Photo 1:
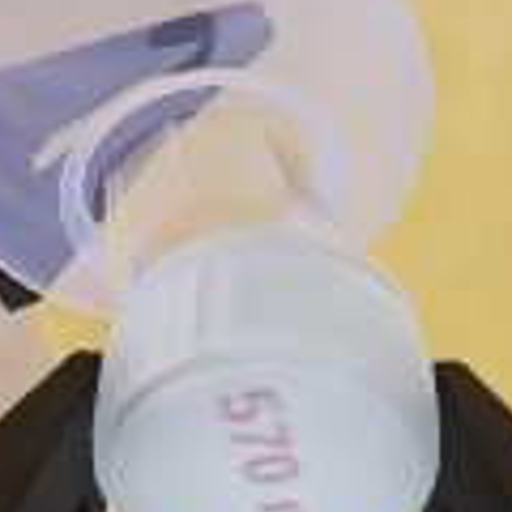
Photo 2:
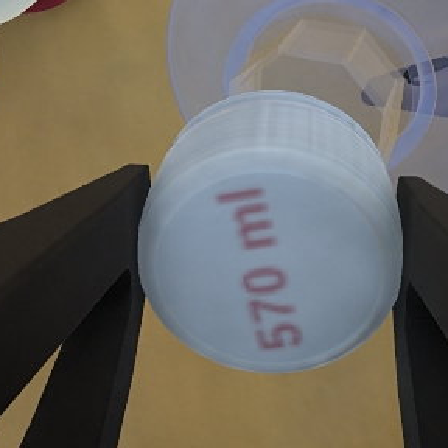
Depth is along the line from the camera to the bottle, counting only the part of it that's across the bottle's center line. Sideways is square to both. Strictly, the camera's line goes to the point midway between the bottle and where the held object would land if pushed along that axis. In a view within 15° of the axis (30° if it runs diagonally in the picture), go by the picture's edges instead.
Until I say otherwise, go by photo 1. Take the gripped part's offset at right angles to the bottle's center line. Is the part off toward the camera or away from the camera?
toward the camera
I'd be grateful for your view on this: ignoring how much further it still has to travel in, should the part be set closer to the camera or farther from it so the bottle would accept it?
farther
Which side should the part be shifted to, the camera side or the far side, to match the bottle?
The far side, 2.8 mm.
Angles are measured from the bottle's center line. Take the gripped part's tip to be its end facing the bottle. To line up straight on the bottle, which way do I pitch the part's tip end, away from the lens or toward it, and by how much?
Toward the lens, 5°
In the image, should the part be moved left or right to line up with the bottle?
Left
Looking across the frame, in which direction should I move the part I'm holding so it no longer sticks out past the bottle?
To the left.
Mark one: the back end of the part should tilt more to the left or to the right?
right
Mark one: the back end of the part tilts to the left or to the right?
left
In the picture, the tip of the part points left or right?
right
